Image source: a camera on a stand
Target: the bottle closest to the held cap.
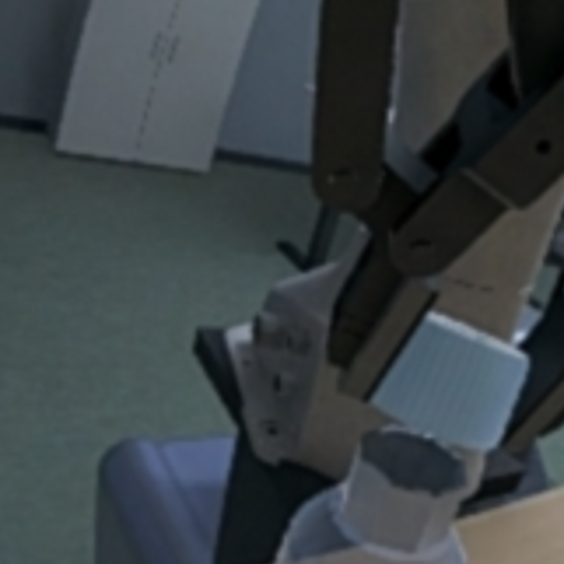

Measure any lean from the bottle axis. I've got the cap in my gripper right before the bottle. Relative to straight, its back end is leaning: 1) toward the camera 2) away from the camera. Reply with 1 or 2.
2
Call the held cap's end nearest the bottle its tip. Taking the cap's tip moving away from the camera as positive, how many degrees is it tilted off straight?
-16°
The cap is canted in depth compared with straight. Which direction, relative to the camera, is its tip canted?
Toward the camera
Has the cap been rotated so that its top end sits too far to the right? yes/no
yes
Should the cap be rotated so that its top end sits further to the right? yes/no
no
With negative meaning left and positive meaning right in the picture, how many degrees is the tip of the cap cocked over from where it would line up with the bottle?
-3°
